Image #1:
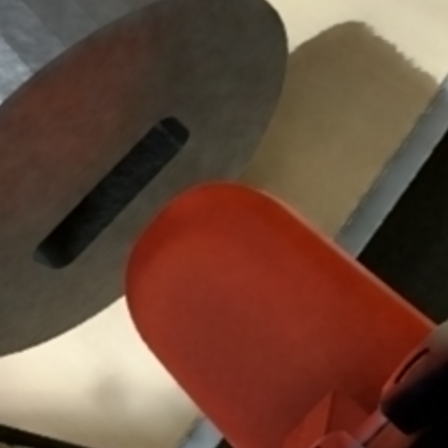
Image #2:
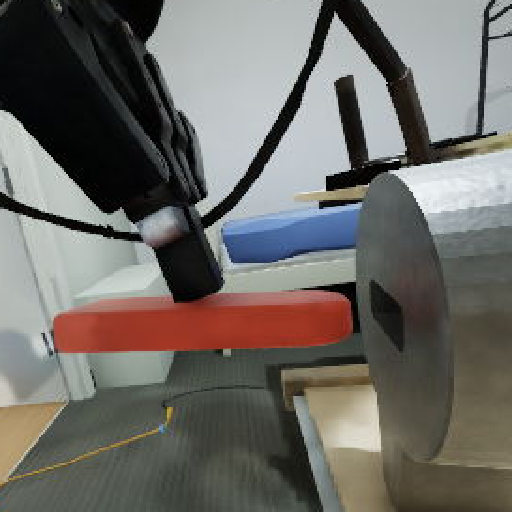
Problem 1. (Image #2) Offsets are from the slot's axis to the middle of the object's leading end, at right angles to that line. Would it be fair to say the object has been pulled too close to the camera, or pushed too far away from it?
pulled

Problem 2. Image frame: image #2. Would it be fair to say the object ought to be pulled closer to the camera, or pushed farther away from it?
pushed
